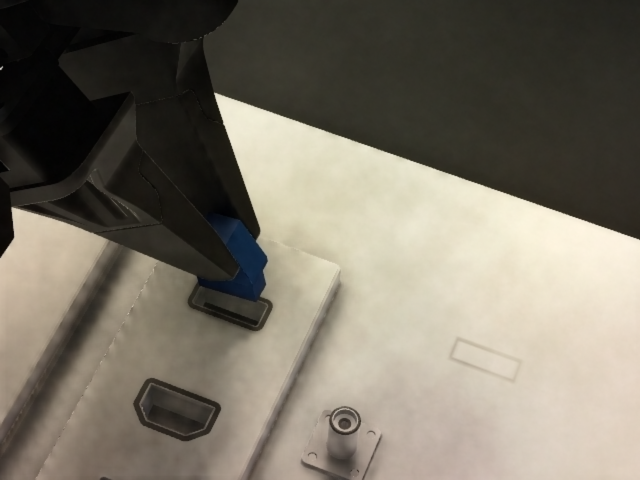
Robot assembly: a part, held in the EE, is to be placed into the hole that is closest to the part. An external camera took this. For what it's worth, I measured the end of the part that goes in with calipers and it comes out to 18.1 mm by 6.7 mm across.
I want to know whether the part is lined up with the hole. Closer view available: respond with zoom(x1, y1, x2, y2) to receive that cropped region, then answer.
zoom(150, 160, 320, 330)
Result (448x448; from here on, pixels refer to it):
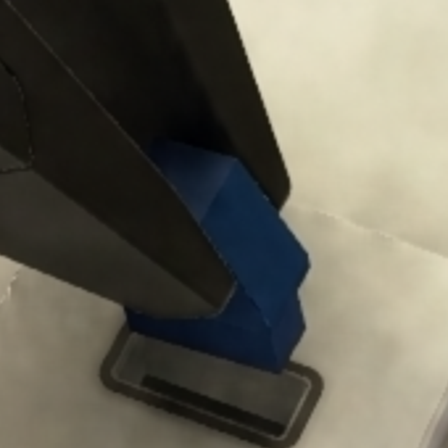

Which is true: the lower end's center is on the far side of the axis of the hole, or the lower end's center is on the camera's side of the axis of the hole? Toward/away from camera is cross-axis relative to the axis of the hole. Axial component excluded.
far side

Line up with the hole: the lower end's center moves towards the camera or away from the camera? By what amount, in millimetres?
towards, 3 mm

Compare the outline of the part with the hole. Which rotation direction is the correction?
Counterclockwise

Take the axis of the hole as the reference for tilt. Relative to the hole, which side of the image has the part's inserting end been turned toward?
Right

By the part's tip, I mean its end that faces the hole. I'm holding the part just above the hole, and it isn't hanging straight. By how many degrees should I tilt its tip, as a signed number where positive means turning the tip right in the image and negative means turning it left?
-9.2°

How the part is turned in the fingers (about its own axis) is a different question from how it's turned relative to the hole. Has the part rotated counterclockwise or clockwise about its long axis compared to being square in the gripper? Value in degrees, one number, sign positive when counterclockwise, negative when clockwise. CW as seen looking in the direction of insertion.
-0.1

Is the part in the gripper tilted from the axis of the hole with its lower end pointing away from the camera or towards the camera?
towards

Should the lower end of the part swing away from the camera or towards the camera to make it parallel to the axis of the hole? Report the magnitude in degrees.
away, 5.1 degrees
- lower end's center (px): (218, 329)
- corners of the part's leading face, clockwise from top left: (157, 284), (306, 327), (280, 375), (129, 331)
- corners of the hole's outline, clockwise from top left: (143, 320), (308, 382), (281, 438), (114, 375)
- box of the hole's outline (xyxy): [114, 320, 308, 438]
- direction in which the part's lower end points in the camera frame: [0.12, 0.62, 0.78]

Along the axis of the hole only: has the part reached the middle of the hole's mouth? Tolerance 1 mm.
no
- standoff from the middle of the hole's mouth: 5 mm
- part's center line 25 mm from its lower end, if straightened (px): (217, 198)
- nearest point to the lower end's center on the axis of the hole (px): (211, 353)
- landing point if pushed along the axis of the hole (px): (218, 355)
